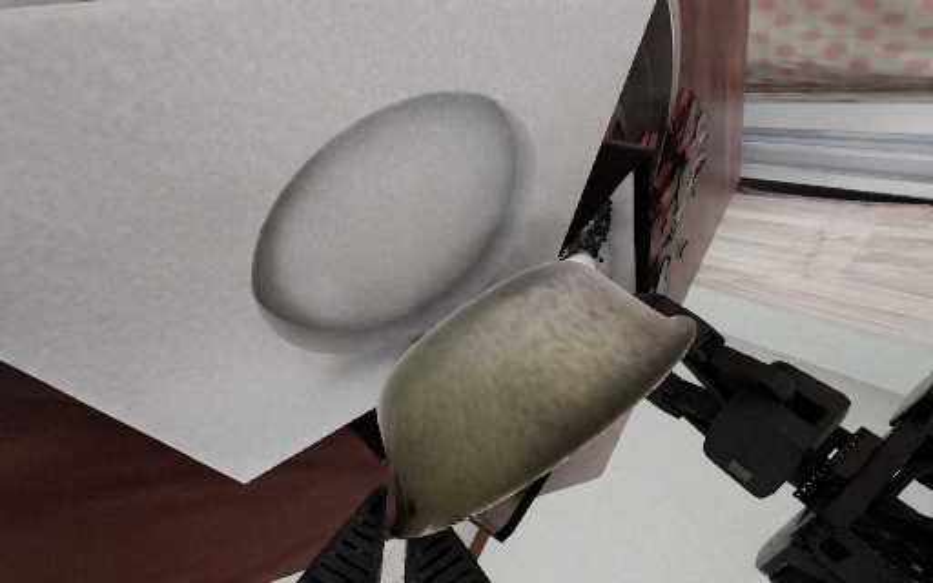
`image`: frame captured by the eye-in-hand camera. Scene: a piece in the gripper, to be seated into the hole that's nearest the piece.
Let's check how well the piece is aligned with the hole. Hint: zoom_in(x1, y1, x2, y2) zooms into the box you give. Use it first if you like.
zoom_in(50, 20, 610, 580)
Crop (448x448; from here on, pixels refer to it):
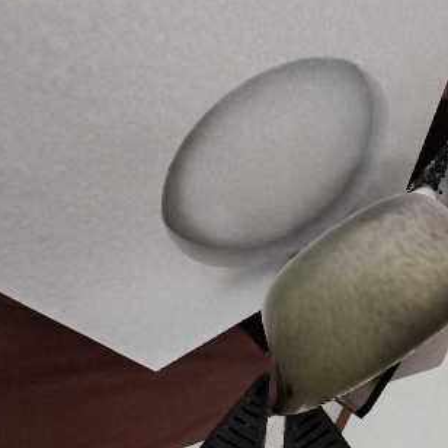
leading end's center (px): x=333, y=235
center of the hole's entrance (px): x=296, y=185
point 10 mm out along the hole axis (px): x=311, y=203
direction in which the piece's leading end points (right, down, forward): [-0.56, -0.81, 0.18]
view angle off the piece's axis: 82.6°
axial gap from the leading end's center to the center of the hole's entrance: 9 mm
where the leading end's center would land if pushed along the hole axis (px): x=322, y=220
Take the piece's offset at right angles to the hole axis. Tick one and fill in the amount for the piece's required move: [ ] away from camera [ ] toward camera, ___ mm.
Toward camera, 32 mm
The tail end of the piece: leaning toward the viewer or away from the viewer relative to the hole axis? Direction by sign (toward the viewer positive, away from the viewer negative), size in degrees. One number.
-18.0
